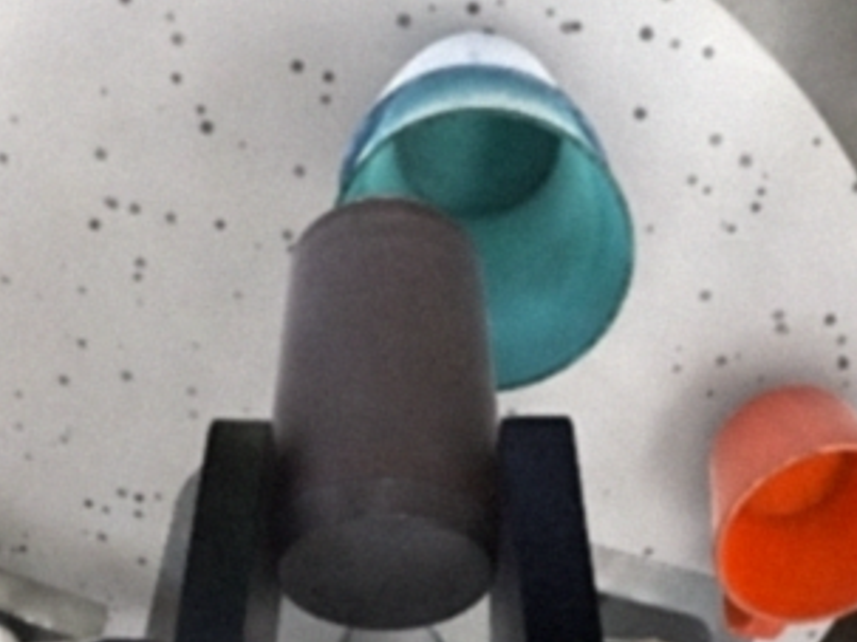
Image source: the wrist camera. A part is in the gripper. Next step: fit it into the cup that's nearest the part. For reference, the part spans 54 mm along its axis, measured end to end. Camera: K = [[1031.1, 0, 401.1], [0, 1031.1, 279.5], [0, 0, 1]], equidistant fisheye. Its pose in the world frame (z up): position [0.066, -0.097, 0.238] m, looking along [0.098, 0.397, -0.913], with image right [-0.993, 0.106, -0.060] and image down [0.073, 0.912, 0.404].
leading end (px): [385, 259]
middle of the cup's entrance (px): [480, 257]
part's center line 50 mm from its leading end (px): [385, 550]
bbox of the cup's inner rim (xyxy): [333, 116, 626, 385]
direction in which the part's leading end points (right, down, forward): [-0.01, -0.66, 0.75]
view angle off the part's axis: 40°
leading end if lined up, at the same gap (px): [481, 282]
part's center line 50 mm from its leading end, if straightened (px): [349, 450]
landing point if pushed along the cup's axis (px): [390, 235]

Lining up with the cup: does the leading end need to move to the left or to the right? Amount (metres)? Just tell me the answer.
right, 0.0141 m

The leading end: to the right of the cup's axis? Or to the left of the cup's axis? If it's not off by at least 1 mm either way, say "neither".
left

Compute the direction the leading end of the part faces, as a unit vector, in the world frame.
[0.04, -0.30, -0.95]

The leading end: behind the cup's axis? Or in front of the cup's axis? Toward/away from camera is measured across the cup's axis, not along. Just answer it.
in front

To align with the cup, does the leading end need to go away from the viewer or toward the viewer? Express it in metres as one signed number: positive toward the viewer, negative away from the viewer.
-0.0025

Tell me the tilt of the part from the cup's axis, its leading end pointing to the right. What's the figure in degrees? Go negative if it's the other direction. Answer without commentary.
-5

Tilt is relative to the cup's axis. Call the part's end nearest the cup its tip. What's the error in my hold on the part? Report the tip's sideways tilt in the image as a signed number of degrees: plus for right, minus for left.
-5°

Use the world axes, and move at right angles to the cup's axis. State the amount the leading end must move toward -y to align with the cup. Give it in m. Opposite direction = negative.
-0.0048

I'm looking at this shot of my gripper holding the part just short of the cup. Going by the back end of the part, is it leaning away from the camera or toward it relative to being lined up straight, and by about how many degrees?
Away from the camera, 17°

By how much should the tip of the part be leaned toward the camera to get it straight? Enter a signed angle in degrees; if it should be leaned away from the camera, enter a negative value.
-17°

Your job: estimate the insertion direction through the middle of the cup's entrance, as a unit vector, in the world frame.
[0.00, 0.00, -1.00]
